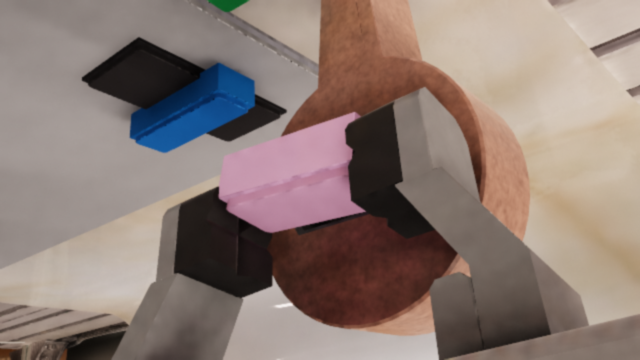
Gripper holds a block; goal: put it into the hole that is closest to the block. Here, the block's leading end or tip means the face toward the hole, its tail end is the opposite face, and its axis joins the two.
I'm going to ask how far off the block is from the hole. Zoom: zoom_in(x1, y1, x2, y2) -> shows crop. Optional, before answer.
zoom_in(240, 70, 490, 320)
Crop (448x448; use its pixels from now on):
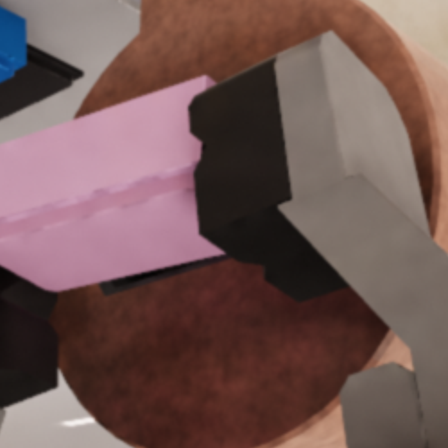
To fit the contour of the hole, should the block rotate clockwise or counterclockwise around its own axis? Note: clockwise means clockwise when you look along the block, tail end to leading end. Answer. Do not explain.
Counterclockwise
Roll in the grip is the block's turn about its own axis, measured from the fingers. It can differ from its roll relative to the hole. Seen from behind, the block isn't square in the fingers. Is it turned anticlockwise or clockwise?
clockwise
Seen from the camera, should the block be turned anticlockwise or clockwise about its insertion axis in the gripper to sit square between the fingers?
Anticlockwise
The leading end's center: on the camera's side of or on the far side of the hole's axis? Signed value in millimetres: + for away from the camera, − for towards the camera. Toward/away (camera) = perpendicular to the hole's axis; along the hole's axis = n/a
-3.0
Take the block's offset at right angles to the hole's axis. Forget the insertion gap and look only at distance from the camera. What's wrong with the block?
Too close to the camera.
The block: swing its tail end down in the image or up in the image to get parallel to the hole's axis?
Down
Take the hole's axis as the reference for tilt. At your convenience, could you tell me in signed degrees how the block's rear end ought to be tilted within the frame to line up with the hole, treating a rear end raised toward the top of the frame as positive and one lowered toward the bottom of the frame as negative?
-10°
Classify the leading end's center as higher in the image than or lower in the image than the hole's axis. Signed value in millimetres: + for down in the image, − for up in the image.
4.0
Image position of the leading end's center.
x=163, y=227
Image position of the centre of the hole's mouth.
x=207, y=207
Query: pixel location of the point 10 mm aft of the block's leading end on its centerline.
x=108, y=190
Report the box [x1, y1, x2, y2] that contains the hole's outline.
[103, 114, 332, 290]
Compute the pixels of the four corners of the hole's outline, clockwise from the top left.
x=103, y=195, x=320, y=114, x=332, y=221, x=106, y=290
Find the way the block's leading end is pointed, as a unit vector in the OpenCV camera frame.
[0.60, 0.42, 0.69]
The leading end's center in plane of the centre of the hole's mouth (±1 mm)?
No
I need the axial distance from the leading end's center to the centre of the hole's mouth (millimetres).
9.2
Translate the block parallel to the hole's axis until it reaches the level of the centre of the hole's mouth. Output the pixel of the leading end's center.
x=213, y=245
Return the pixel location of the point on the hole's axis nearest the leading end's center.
x=158, y=187
